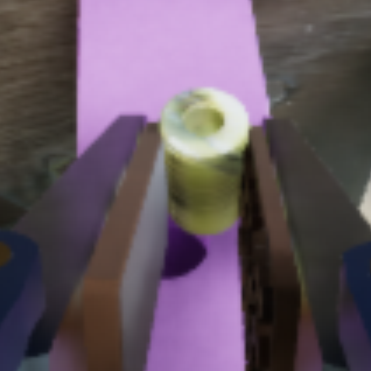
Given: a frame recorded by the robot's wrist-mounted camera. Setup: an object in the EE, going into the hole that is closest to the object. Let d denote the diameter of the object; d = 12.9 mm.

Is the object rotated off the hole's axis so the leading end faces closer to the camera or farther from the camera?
closer
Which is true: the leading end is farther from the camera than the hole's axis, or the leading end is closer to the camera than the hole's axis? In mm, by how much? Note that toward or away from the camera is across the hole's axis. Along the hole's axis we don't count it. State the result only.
farther, 1.9 mm
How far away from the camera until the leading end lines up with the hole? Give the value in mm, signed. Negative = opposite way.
-1.9
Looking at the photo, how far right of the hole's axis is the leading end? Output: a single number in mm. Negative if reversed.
7.1
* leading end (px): (204, 204)
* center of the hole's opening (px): (165, 236)
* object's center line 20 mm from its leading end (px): (204, 131)
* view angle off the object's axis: 31°
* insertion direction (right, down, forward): [0.01, 0.44, 0.90]
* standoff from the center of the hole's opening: 8.1 mm
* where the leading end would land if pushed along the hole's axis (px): (204, 224)
